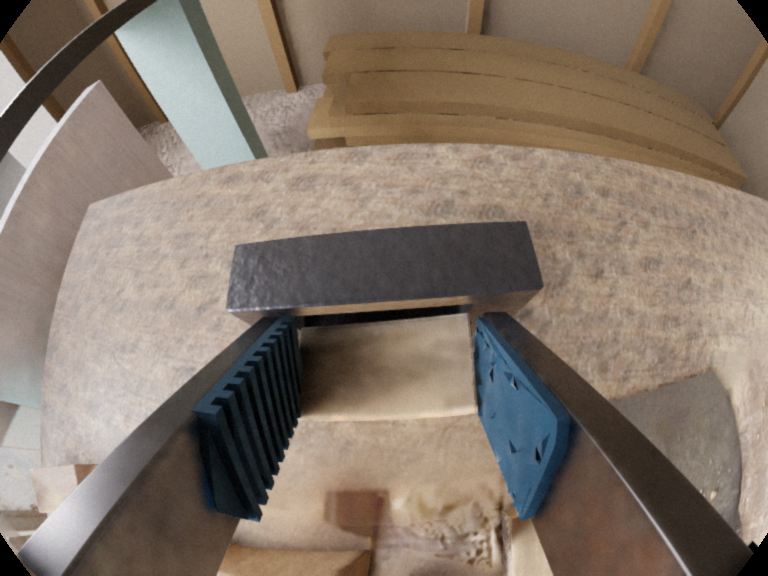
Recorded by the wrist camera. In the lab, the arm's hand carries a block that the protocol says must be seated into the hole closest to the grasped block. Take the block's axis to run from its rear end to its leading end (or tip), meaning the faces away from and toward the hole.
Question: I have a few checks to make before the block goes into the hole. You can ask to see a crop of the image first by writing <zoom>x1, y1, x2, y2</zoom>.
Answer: <zoom>200, 200, 560, 560</zoom>
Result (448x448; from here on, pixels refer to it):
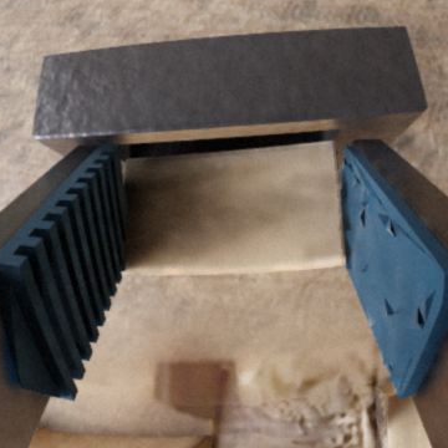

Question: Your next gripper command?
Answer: Turn the block 7° clockwise, as seen from its rear end. Shift the block 0.0017 m left and 0.0027 m to the near side. Then slide it straight in.

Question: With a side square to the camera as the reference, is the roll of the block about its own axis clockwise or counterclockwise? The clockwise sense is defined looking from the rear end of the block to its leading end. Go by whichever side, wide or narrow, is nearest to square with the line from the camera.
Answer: counterclockwise

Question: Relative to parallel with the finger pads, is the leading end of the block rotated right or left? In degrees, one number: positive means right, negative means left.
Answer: -1

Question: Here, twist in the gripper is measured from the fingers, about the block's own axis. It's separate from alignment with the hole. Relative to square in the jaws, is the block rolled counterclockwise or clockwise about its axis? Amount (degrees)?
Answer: 10° counterclockwise

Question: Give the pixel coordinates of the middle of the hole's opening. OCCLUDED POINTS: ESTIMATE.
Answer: (223, 150)

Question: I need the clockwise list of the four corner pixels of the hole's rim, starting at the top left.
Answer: (103, 145), (340, 128), (326, 153), (129, 166)

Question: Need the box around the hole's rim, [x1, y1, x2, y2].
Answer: [103, 128, 340, 166]

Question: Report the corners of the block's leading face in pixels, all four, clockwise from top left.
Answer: (124, 157), (335, 137), (331, 157), (150, 173)

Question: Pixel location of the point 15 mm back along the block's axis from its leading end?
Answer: (234, 228)

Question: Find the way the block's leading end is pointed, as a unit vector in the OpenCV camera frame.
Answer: [-0.04, -0.92, 0.39]

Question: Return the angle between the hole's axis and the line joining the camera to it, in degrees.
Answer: 74

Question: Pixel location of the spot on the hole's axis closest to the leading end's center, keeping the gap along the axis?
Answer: (223, 155)

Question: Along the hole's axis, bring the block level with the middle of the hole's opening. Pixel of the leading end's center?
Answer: (231, 153)

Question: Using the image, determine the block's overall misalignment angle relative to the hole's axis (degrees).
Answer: 1
